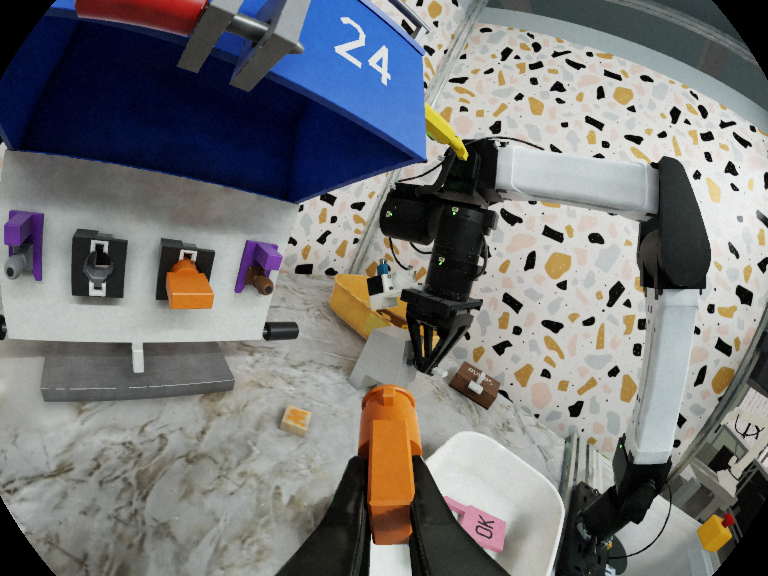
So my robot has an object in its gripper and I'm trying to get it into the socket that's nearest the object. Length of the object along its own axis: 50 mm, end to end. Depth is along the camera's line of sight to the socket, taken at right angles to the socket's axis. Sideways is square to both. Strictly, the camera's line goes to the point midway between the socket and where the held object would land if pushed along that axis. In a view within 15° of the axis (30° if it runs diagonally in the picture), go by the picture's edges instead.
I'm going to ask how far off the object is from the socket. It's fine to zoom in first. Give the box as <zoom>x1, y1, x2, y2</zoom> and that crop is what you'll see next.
<zoom>380, 310, 480, 410</zoom>
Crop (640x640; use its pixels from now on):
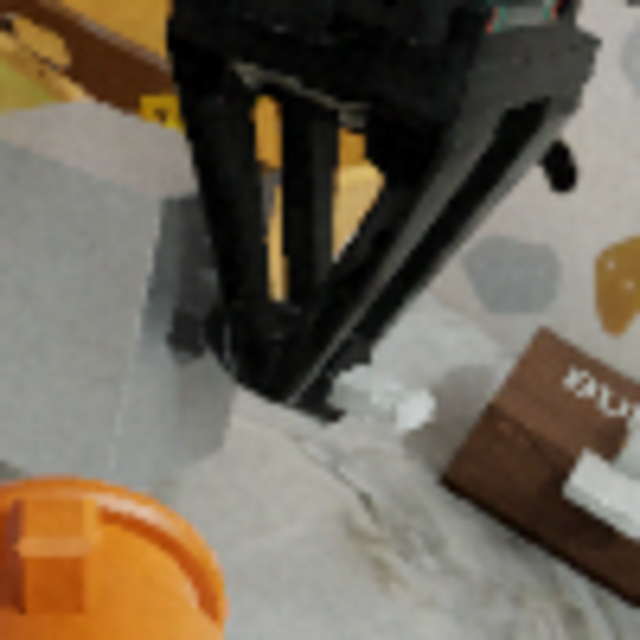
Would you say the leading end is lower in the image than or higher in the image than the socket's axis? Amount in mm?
0.0 mm
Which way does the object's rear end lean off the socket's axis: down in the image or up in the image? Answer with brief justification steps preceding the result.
Leading end at x=213, y=323
50 mm back along its center line: x=422, y=417
If it were straight, that would be at x=425, y=406
The difference has a component of 11.6 px down in the image
At about 5.16 px/mm, that's 11.6 / 5.16 = 2.2 mm
Its rear end leans asin(2.2 / 50) = 3° that way, so its leading end points up in the image
Answer: Down
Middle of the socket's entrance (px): x=198, y=317
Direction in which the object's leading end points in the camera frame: [-0.76, -0.25, 0.59]
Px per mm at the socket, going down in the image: 4.9
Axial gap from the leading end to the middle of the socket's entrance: 1.3 mm
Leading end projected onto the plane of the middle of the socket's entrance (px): x=207, y=320
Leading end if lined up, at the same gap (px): x=204, y=319
